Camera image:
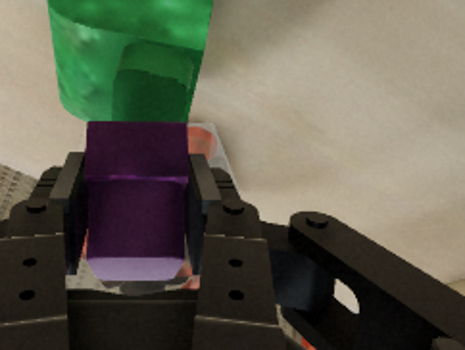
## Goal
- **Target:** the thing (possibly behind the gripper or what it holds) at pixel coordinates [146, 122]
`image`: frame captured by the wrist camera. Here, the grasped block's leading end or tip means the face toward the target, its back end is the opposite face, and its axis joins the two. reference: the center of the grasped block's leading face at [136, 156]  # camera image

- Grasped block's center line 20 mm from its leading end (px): [136, 212]
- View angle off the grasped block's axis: 70°
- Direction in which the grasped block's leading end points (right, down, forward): [-0.01, -0.90, 0.44]

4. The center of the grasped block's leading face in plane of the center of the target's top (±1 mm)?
No
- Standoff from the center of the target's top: 17.4 mm
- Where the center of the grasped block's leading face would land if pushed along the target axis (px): [146, 118]
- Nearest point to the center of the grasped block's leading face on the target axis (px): [136, 160]

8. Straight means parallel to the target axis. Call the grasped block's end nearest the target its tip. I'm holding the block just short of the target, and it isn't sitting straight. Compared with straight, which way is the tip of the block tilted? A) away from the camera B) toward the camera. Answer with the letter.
B

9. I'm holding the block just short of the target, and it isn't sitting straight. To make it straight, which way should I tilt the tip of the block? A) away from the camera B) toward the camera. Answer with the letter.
A

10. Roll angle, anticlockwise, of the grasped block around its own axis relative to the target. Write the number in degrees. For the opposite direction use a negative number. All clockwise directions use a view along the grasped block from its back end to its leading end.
1

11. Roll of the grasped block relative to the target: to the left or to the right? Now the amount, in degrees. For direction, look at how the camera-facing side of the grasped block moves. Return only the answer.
Left, 1°

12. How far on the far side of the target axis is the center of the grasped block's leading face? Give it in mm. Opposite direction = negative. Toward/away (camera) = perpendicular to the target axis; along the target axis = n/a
-2.7

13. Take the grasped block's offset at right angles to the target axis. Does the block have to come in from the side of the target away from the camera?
No

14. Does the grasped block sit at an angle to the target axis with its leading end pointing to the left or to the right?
Left

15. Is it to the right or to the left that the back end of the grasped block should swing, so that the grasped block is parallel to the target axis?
Left
